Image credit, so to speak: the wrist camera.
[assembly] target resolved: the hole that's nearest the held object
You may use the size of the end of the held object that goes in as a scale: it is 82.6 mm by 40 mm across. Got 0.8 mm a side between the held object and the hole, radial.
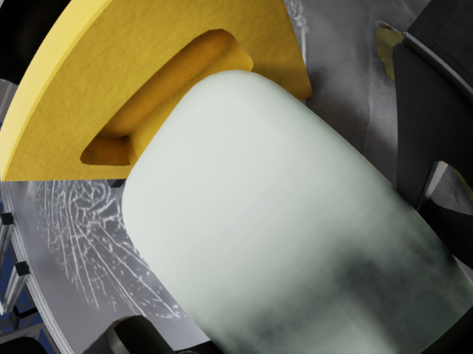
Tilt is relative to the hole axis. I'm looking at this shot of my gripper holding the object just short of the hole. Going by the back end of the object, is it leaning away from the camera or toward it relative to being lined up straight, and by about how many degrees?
Toward the camera, 9°
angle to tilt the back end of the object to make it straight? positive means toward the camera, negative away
-9°
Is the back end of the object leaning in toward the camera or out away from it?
toward
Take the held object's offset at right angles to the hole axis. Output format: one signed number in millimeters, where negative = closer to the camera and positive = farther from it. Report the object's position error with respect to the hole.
8.5
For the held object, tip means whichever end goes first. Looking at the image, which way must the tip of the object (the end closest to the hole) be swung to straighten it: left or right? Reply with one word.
right
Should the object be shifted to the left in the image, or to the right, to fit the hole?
It should be shifted to the left.
